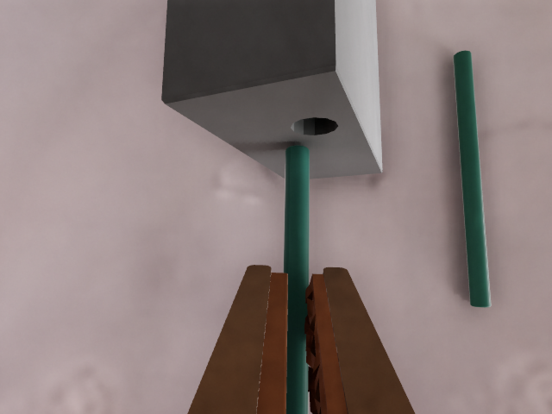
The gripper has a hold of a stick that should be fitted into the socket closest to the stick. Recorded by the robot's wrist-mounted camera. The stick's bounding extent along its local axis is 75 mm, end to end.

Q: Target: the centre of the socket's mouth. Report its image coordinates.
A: (314, 126)
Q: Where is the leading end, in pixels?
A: (297, 149)
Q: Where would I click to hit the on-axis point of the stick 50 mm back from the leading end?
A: (294, 412)
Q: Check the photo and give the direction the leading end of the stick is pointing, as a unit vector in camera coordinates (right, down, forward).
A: [0.02, -0.98, 0.22]
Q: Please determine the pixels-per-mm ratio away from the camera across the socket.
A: 2.1
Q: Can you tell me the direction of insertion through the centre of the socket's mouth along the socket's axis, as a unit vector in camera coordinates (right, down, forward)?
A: [0.01, -0.99, 0.16]
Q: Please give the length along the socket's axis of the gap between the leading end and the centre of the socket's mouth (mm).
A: 1.1 mm
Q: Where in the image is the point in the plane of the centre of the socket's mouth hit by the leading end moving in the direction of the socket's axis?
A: (297, 144)
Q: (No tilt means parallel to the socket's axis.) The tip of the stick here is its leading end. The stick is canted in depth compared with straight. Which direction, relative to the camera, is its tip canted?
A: Away from the camera
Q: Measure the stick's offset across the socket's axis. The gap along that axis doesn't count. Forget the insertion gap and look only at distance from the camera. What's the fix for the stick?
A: Move it toward the camera.
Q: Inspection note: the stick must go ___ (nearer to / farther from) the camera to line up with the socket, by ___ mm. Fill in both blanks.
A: Nearer to, 9.4 mm
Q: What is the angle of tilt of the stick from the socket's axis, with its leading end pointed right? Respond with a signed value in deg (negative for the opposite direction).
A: 1
